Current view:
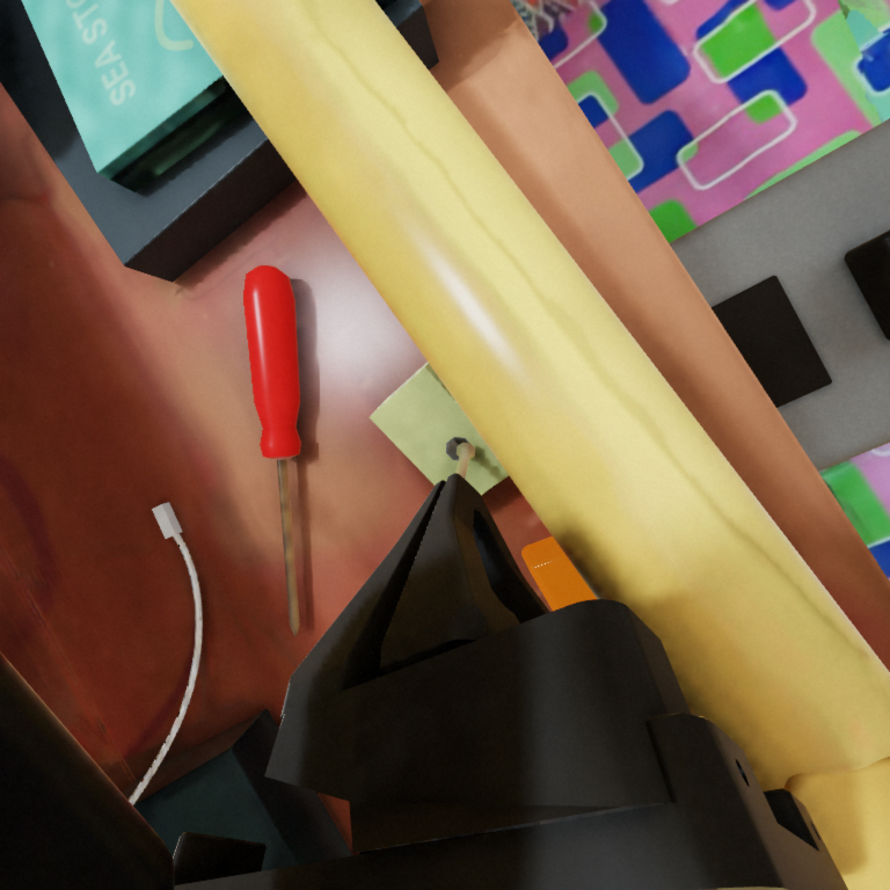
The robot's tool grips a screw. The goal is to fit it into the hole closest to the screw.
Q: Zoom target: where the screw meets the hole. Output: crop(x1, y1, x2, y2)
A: crop(400, 390, 520, 510)
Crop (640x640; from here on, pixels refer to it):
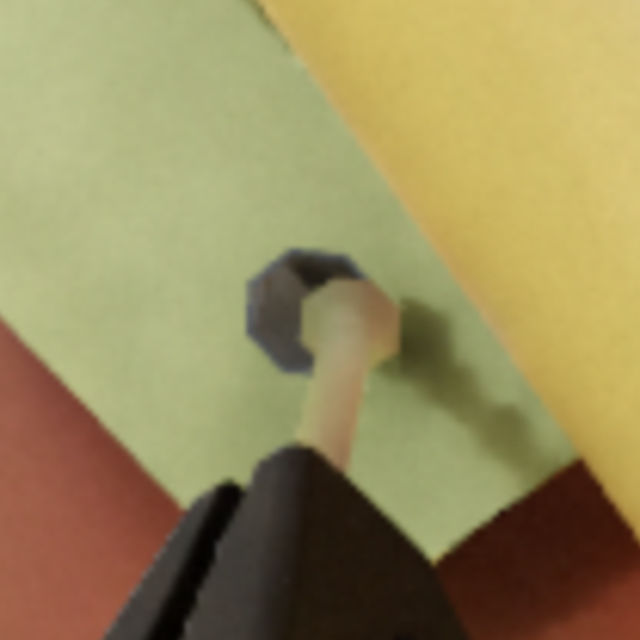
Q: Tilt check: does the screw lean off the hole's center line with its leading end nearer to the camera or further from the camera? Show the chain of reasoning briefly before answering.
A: Leading end at (352, 317)
10 mm back along its center line: (337, 383)
If it were straight, that would be at (339, 373)
The difference has a component of 10.4 px further from the camera
At about 12.6 px/mm, that's 10.4 / 12.6 = 0.8 mm
Its rear end leans asin(0.8 / 10) = 5° that way, so its leading end points nearer to the camera
Answer: nearer
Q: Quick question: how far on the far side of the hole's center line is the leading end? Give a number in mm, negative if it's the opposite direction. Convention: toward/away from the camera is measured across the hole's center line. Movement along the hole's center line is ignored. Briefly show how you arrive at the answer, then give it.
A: Leading end at (352, 317), hole at (314, 314)
Gap along the axis ≈ 3.4 mm
Pushed straight in, it lands at (356, 300)
Its miss has a component of 24.2 px nearer to the camera
Scale that way ≈ 11.87 px/mm
Offset = 24.2 / 11.87 = 2.0 mm
Answer: -2.0
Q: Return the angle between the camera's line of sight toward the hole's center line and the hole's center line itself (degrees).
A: 24°
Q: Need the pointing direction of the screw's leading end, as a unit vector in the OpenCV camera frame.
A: [0.15, -0.46, 0.87]
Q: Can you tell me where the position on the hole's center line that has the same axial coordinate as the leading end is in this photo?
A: (309, 331)
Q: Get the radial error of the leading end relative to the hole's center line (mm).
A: 3.6 mm
